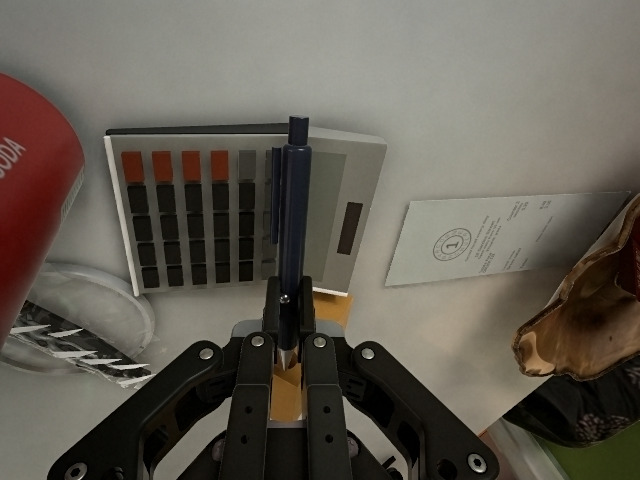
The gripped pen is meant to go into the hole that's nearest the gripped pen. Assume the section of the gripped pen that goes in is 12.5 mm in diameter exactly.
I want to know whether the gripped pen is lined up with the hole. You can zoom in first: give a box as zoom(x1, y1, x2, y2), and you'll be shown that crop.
zoom(210, 300, 330, 420)
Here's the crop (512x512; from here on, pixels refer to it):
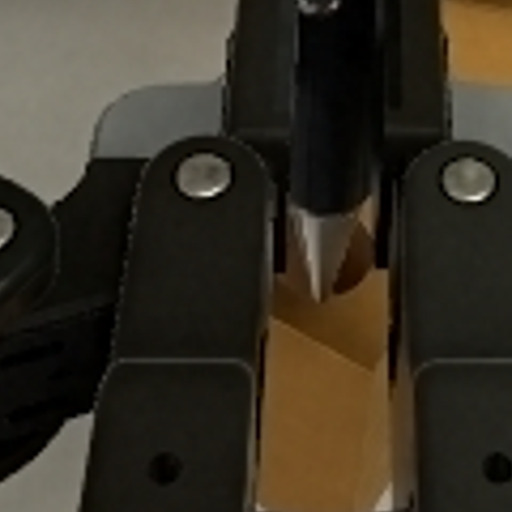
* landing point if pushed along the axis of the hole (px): [320, 302]
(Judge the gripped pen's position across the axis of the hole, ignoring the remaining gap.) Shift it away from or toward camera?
Away
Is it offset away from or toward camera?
Toward
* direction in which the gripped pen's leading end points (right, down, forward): [-0.08, 0.89, 0.44]
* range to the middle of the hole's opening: 22.3 cm
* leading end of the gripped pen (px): [320, 298]
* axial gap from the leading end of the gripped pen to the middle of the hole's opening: 1 mm
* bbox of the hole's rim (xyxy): [268, 206, 373, 297]
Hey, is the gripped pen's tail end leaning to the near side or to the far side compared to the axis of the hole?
far side
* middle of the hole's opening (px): [321, 250]
